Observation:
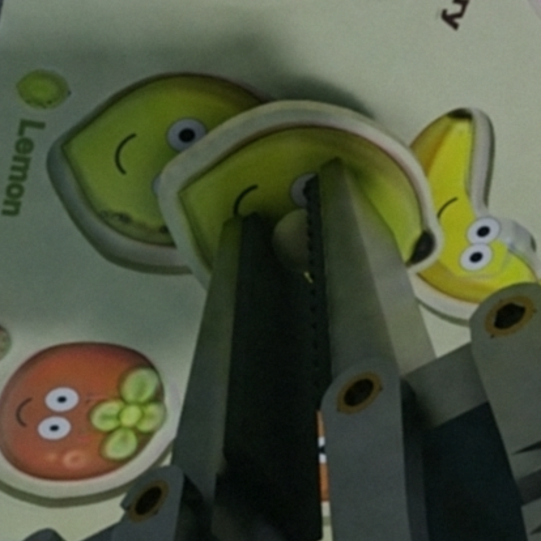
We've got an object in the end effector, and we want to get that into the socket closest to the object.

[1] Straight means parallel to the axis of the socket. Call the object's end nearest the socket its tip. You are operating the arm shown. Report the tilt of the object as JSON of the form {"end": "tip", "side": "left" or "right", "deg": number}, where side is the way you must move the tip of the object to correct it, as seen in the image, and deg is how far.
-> {"end": "tip", "side": "left", "deg": 7}

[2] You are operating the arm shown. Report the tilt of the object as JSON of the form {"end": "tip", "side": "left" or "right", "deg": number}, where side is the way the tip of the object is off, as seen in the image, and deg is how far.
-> {"end": "tip", "side": "right", "deg": 7}

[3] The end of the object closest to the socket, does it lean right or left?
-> It leans right.

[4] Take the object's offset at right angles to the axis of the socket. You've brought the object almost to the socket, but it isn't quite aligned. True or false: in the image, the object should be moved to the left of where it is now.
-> True

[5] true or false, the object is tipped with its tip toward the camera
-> false

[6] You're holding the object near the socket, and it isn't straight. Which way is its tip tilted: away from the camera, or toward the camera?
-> away
